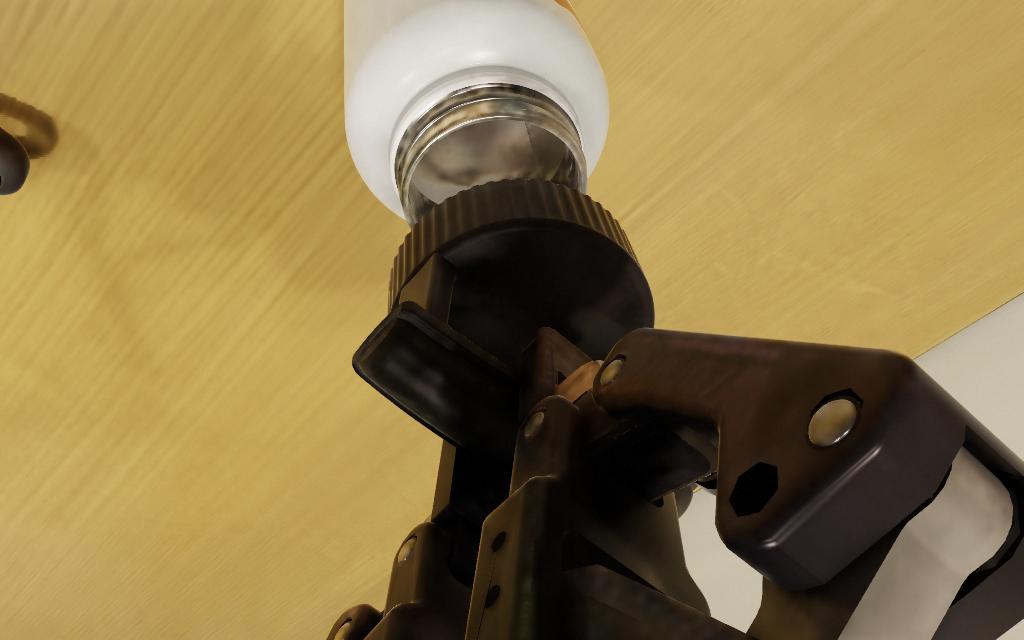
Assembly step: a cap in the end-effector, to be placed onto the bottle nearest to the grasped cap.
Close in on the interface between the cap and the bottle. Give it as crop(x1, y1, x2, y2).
crop(240, 0, 720, 480)
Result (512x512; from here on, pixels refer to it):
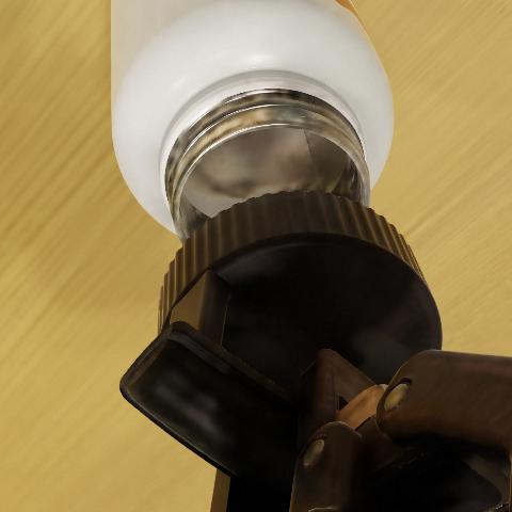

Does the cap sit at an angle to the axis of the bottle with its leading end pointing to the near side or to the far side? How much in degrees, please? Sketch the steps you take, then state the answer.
Leading end at (291, 308)
20 mm back along its center line: (301, 355)
If it were straight, that would be at (303, 366)
The difference has a component of 10.1 px to the near side
At about 2.74 px/mm, that's 10.1 / 2.74 = 3.7 mm
Its back end leans asin(3.7 / 20) = 11° that way, so its leading end points to the far side
So: far side, 11°

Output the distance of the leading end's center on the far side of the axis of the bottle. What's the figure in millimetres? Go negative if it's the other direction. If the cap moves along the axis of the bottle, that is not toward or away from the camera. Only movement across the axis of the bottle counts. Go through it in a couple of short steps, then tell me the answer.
Leading end at (291, 308), bottle at (272, 210)
Gap along the axis ≈ 41.0 mm
Pushed straight on, it lands at (271, 210)
Its miss has a component of 0.3 px to the near side
Scale that way ≈ 2.72 px/mm
Offset = 0.3 / 2.72 = 0.1 mm
So: -0.1

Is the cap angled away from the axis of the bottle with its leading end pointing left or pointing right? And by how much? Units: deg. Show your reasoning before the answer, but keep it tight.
Leading end at (291, 308)
20 mm back along its center line: (301, 355)
If it were straight, that would be at (303, 366)
The difference has a component of 0.1 px left
At about 4.16 px/mm, that's 0.1 / 4.16 = 0.0 mm
Its back end leans asin(0.0 / 20) = 0° that way
So: 0°

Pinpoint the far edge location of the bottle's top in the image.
(287, 282)

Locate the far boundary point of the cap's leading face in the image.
(311, 405)

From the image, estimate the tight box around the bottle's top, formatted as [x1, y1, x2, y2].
[171, 122, 370, 284]

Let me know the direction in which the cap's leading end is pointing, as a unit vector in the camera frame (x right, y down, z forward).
[-0.11, -0.59, 0.80]
